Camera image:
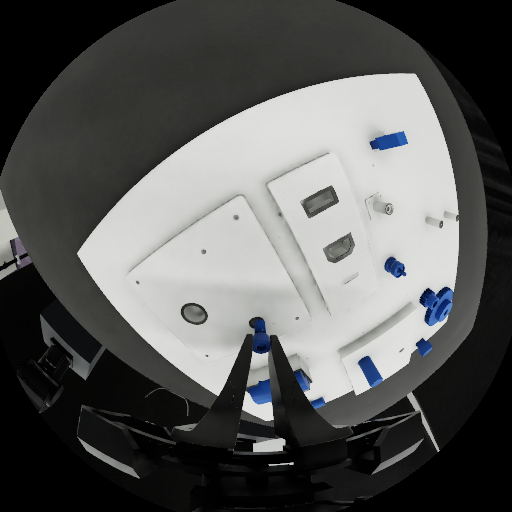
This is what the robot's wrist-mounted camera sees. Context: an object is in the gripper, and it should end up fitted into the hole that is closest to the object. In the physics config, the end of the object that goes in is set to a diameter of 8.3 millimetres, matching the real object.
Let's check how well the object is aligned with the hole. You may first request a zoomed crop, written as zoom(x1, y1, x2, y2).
zoom(200, 270, 300, 370)
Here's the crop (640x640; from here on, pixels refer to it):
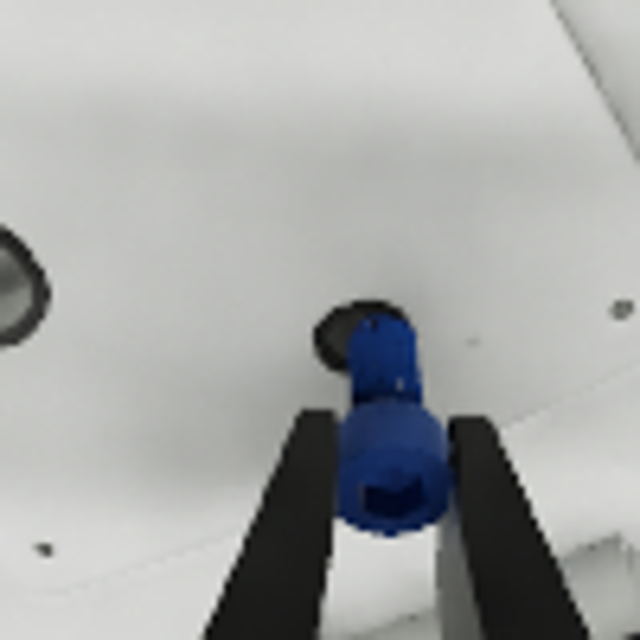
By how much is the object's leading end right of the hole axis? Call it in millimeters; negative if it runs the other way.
2.2
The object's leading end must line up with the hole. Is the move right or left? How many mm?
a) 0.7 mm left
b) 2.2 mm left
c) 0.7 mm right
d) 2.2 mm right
b
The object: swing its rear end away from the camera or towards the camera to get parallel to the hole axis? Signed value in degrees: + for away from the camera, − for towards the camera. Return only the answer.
7.8
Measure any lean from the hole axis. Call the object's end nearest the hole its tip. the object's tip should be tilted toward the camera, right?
yes
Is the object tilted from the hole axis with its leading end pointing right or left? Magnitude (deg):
Right, 1.0°
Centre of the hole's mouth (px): (364, 340)
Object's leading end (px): (382, 340)
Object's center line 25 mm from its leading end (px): (392, 471)
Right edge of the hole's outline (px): (400, 336)
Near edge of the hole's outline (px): (361, 313)
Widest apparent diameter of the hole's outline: 72 px
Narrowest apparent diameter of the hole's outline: 53 px
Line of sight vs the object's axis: 34.0°
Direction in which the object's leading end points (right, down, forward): [-0.03, -0.23, 0.97]
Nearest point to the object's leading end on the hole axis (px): (364, 344)
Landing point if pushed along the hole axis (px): (381, 335)
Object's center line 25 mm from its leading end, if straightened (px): (398, 493)
